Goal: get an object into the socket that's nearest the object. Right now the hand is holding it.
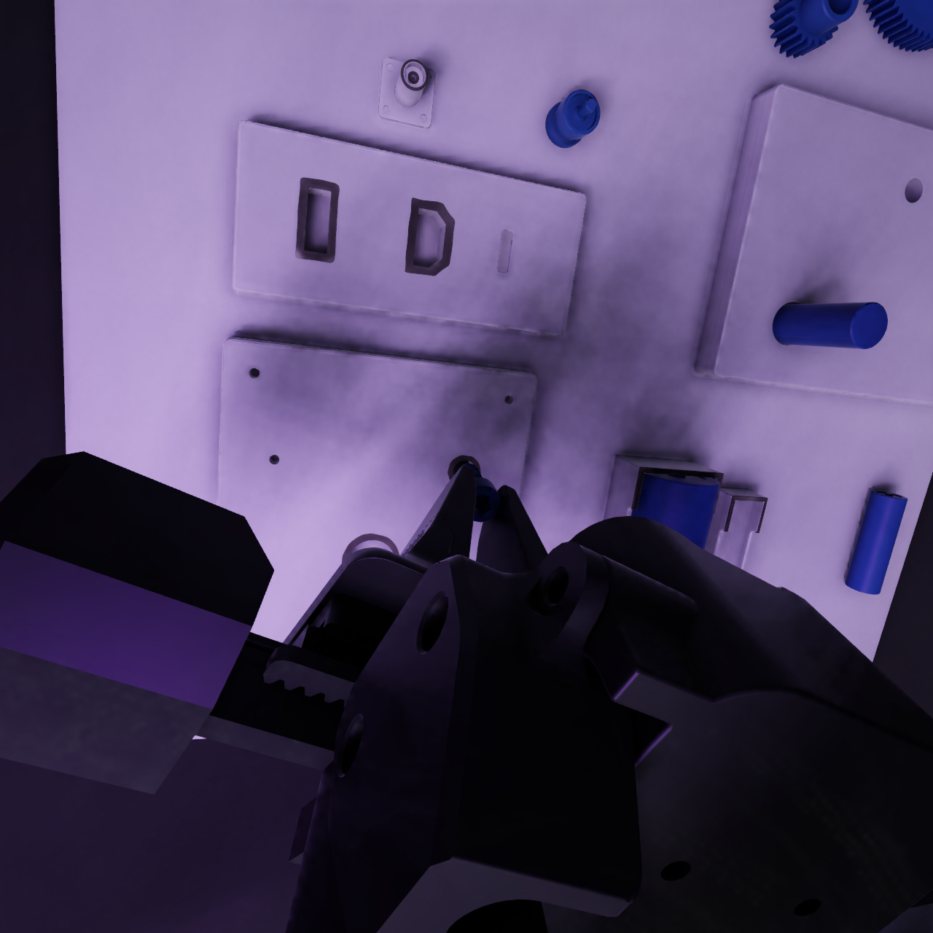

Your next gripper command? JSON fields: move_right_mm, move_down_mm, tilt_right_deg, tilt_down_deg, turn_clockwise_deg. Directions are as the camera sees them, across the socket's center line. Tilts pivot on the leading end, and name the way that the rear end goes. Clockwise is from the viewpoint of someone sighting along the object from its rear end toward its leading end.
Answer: {"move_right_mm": 1.3, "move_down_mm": 2.0, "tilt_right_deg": 7, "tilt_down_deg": -5, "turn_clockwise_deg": 0}
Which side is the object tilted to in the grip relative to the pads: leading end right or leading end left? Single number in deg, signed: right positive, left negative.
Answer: 1.9
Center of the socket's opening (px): (464, 471)
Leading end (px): (467, 473)
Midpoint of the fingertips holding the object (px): (477, 484)
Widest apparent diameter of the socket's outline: 23 px
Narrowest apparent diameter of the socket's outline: 21 px
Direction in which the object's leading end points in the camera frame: [-0.13, -0.33, 0.94]
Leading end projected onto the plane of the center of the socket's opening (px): (461, 466)
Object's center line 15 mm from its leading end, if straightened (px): (478, 484)
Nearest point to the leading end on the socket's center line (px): (471, 478)
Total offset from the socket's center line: 2.4 mm
